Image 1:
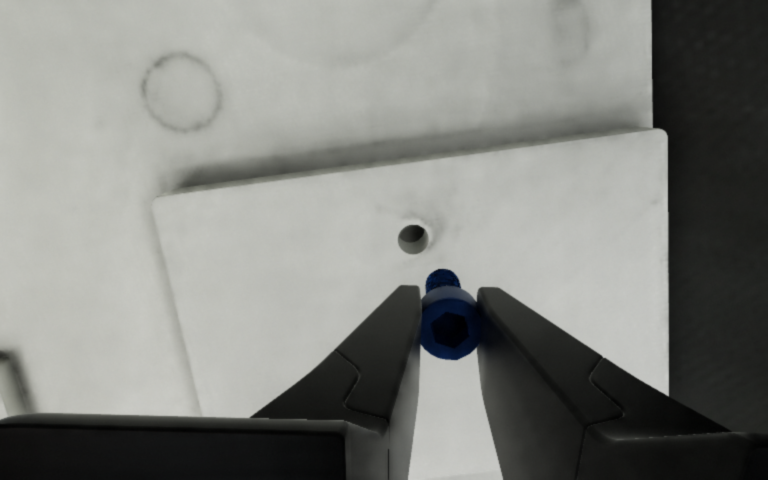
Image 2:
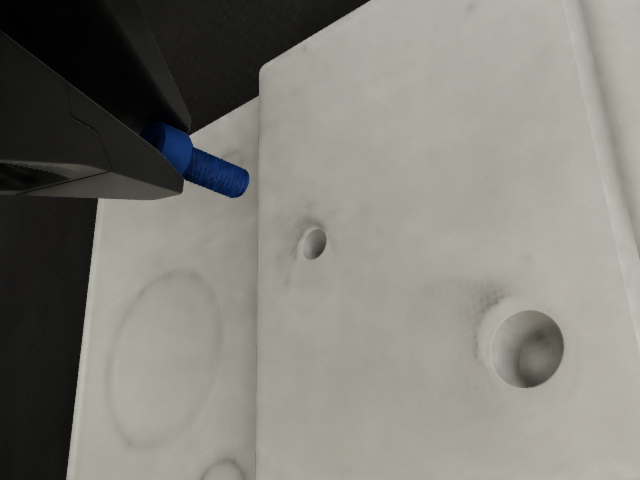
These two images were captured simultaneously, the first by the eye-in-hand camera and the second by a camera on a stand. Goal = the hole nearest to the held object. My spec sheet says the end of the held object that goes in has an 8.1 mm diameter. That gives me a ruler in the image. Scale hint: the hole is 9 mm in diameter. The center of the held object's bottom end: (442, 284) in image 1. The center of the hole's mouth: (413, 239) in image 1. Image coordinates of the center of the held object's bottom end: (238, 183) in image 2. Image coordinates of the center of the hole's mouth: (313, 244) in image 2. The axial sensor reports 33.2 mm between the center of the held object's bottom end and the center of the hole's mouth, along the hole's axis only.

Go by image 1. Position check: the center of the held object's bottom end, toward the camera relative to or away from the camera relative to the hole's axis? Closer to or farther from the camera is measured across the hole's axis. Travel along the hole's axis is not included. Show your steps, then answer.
Image 1: leading end at (442, 284), hole at (413, 239)
Image 2: leading end at (238, 183), hole at (313, 244)
Let g be the gap along the axis, d the offset away from image 1's camera, and s the offset to the right in image 1
s ≈ 3.8 mm
In image 1 it looks 12.1 mm out along the axis: 0.25 g + 0.97 d - 0.05 s = 12.1
In image 2 it looks 24.1 mm out along the axis: 0.73 g - 0.47 d + 0.5 s = 24.1
Solving: g = 33.1 mm, d = 4.1 mm
Answer: away

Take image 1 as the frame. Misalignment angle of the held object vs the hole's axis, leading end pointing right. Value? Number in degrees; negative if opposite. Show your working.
Leading end at (442, 284)
20 mm back along its center line: (447, 314)
If it were straight, that would be at (453, 316)
The difference has a component of 5.4 px left
At about 4.92 px/mm, that's 5.4 / 4.92 = 1.1 mm
Its tail end leans asin(1.1 / 20) = 3° that way, so its leading end points right
Answer: 3

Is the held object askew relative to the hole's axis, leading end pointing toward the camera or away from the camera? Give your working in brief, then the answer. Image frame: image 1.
If it were straight, the held object would be seen about 20° from end-on
It's seen about 18° from end-on
Its tail end leans 20 - 18 = 2° toward the camera, so its leading end points away from the camera
Answer: away
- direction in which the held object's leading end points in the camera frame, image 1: [0.05, -0.23, 0.97]
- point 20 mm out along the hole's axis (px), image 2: (265, 220)
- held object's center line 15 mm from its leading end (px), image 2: (192, 164)
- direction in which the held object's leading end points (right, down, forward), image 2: [0.66, 0.26, 0.70]
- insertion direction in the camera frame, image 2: [0.65, 0.32, 0.69]
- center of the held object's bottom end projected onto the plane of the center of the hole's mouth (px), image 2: (322, 226)
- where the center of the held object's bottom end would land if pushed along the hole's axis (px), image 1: (429, 248)
